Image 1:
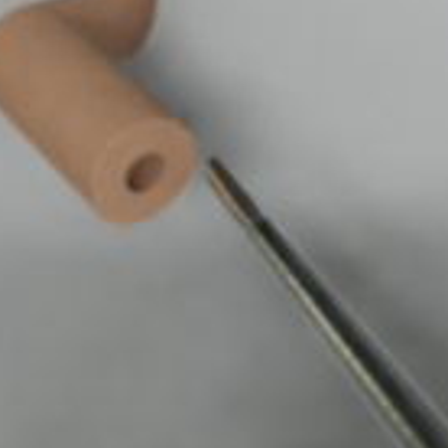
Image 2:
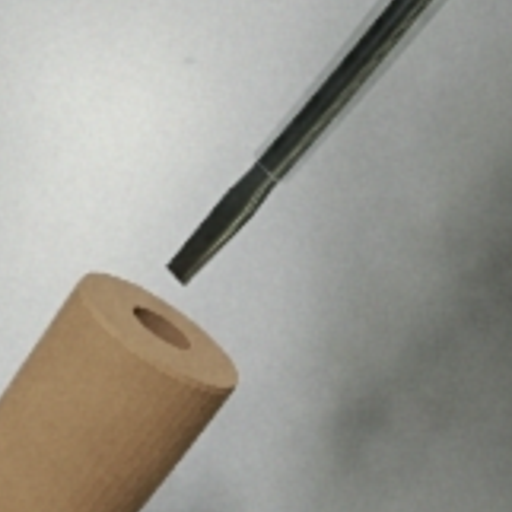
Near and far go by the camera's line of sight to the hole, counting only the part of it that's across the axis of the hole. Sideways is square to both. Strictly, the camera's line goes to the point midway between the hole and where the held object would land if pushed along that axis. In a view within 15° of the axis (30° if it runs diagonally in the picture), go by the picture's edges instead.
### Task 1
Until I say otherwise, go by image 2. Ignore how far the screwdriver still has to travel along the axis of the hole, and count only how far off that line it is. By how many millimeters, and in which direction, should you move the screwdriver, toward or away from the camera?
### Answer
8.5 mm toward the camera

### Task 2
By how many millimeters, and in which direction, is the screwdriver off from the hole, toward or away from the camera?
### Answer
8.5 mm away from the camera

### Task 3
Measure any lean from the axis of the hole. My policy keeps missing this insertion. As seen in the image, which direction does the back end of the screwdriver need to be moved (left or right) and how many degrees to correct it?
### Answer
Left, 7 degrees

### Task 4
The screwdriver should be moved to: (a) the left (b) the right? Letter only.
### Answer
b

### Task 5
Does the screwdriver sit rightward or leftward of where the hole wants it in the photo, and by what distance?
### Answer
Leftward, 1.7 mm

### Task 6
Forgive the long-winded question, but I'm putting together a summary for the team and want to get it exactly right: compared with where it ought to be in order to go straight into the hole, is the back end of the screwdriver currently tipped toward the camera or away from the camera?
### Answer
Toward
